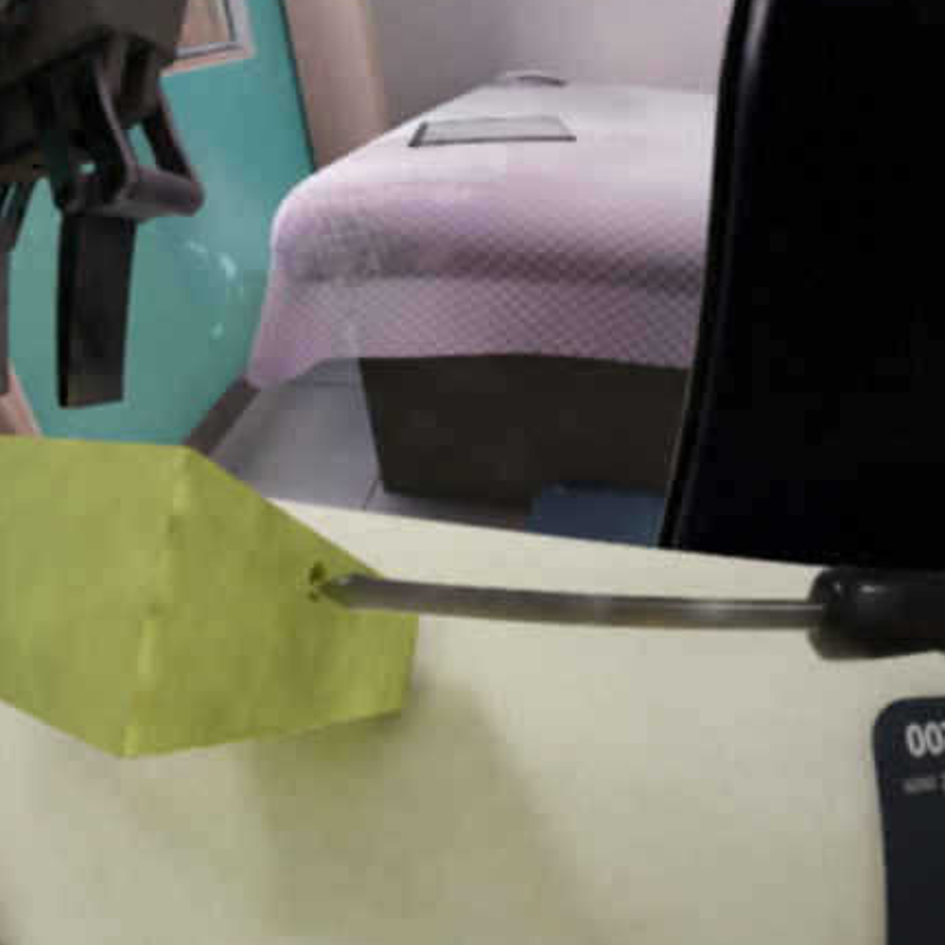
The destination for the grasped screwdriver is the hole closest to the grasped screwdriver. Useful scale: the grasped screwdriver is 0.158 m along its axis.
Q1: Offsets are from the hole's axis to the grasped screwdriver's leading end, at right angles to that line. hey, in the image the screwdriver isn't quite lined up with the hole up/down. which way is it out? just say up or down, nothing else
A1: down
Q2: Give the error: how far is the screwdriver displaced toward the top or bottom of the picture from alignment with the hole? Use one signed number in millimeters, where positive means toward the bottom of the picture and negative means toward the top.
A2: +0.8 mm
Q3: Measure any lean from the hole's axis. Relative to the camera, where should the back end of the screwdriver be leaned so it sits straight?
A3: Toward the camera
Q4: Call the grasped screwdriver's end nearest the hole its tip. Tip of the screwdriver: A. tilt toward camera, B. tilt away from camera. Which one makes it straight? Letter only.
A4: B
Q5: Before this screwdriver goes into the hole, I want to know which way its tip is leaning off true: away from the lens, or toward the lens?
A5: Toward the lens
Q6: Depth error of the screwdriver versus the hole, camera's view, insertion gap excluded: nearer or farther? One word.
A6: nearer
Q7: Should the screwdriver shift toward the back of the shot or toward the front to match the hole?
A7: Toward the back
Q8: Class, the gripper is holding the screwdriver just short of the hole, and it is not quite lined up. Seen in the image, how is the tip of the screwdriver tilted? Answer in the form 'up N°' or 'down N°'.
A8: down 3°
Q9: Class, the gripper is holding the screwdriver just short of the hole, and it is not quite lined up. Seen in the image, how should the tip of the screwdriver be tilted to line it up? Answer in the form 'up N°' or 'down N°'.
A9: up 3°
